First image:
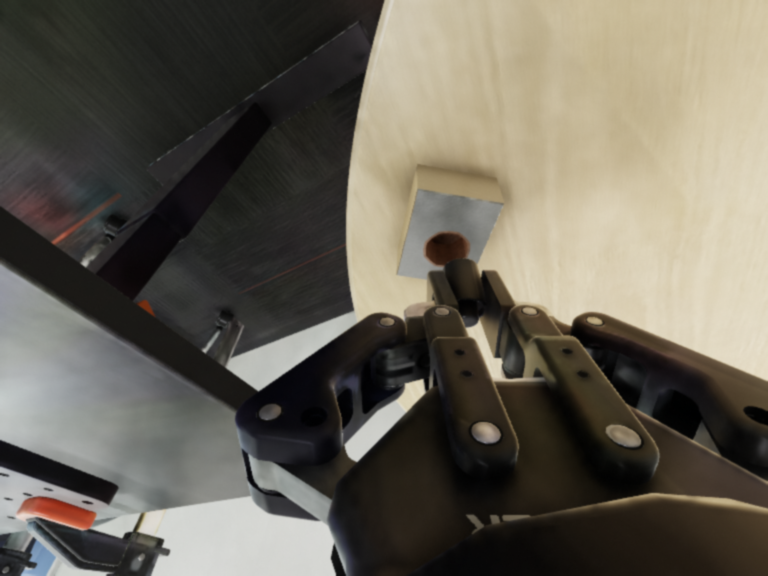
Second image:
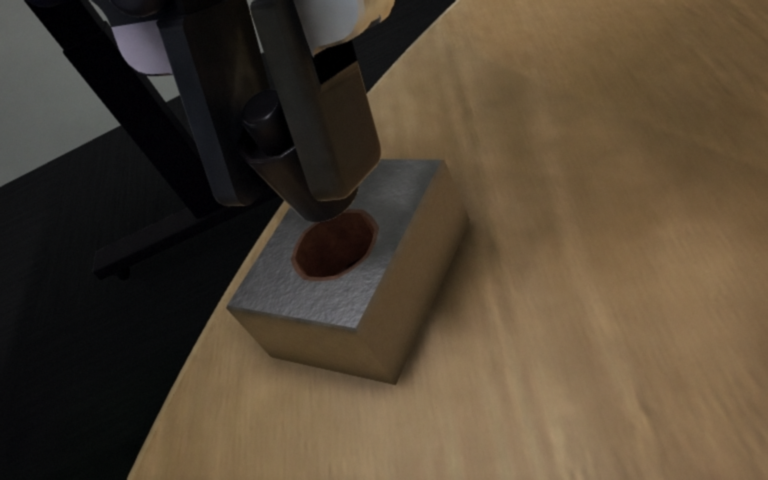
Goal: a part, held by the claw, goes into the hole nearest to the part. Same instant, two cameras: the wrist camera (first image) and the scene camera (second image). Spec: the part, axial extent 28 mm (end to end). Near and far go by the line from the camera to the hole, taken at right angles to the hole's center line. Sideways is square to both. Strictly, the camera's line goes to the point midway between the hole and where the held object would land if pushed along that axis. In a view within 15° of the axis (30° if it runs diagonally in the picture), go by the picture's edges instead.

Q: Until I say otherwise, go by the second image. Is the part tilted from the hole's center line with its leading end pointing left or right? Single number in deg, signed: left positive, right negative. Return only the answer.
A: -4
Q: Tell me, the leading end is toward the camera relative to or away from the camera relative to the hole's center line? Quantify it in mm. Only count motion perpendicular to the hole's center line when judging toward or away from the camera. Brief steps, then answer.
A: The second image: leading end at (327, 193), hole at (334, 243)
The first image: leading end at (460, 269), hole at (446, 249)
Let g be the gap along the axis, d the offset away from the second image's camera, and s the offset to the right in the second image
s ≈ 4.8 mm
In the second image it looks 10.2 mm out along the axis: 0.77 g + 0.64 d - 0.01 s = 10.2
In the first image it looks 9.3 mm out along the axis: 0.63 g - 0.66 d - 0.4 s = 9.3
Solving: g = 15.3 mm, d = -2.4 mm
So: Toward, 2.4 mm
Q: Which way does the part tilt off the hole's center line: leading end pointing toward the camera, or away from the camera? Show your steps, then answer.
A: If it were straight, the part would be seen about 54° from end-on
It's seen about 47° from end-on
Its rear end leans 54 - 47 = 7° toward the camera, so its leading end points away from the camera
So: Away
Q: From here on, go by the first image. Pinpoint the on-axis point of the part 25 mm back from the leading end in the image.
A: (466, 315)
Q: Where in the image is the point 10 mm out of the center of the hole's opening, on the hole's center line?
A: (447, 263)
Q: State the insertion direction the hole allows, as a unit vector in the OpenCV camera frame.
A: [0.06, -0.70, 0.71]
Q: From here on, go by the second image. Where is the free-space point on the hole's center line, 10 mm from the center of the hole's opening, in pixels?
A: (315, 215)
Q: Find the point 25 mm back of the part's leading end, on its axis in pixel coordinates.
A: (270, 117)
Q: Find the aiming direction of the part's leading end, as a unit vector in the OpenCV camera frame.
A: [0.37, 0.53, 0.76]
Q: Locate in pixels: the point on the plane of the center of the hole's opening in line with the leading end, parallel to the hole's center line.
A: (354, 238)
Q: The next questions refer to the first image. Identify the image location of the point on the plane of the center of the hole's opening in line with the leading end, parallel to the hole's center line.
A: (457, 247)
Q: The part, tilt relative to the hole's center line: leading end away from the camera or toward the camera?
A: Toward
